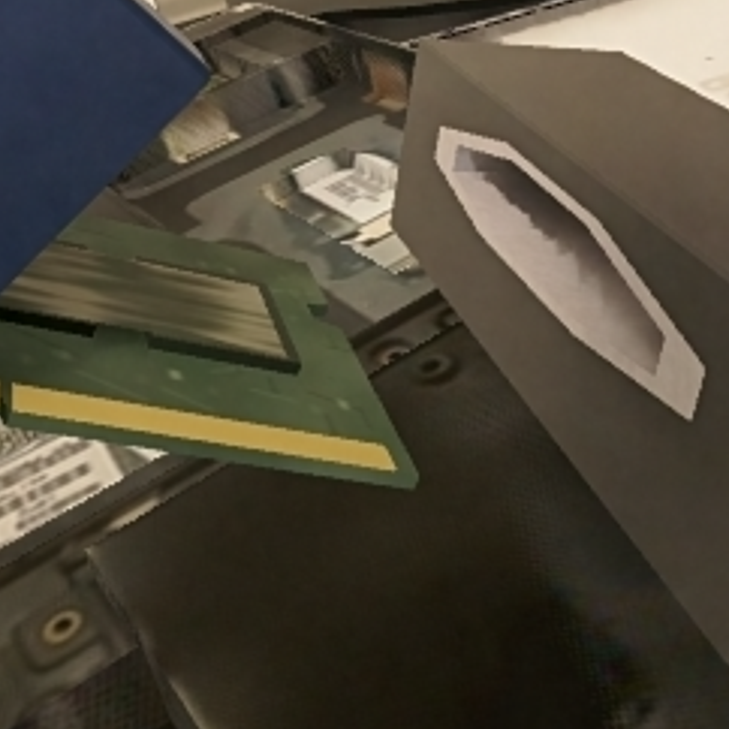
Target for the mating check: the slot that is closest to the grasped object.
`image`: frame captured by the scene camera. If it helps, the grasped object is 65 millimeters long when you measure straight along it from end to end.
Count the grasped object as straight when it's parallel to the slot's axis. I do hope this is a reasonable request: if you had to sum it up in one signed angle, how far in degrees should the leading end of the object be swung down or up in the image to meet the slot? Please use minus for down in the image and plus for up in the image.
+11°
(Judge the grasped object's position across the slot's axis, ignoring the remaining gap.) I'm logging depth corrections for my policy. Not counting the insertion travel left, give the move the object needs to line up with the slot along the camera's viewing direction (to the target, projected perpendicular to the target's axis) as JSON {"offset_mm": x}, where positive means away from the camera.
{"offset_mm": -4.3}
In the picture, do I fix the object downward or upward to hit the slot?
Fix it upward in the picture.
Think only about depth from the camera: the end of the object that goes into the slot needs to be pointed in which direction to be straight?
Toward the camera
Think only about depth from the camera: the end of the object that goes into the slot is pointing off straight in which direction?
Away from the camera
